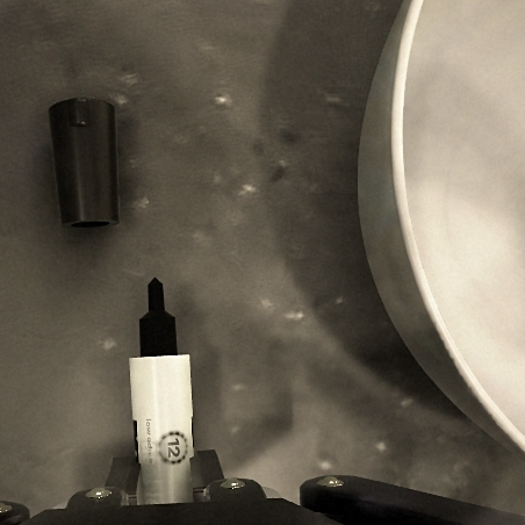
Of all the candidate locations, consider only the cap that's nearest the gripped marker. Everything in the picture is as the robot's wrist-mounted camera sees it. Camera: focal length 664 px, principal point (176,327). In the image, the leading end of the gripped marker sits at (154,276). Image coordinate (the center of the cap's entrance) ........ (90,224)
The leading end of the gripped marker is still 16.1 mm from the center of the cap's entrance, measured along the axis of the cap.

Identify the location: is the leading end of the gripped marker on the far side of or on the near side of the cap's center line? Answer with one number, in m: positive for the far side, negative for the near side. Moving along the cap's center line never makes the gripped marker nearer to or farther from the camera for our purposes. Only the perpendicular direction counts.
-0.009

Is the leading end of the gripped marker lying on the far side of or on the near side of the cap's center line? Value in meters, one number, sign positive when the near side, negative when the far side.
0.009

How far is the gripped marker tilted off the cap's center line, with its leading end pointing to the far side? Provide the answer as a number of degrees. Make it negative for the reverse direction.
3.3

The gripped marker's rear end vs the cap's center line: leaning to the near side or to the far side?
near side

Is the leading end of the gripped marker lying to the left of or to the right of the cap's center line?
right

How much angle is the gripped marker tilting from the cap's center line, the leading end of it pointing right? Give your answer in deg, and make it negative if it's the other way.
1.2

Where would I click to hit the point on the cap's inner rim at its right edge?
(110,223)

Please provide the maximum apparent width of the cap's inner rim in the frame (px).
38 px

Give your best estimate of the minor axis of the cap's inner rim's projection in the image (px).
6 px

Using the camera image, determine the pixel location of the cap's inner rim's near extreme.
(89,221)

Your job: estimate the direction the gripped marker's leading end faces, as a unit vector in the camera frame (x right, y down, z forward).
[-0.06, -1.00, 0.05]

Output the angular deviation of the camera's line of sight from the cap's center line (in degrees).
81.3°

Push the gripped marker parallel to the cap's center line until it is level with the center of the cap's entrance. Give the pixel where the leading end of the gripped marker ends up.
(150,215)

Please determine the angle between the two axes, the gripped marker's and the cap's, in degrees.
3.5°
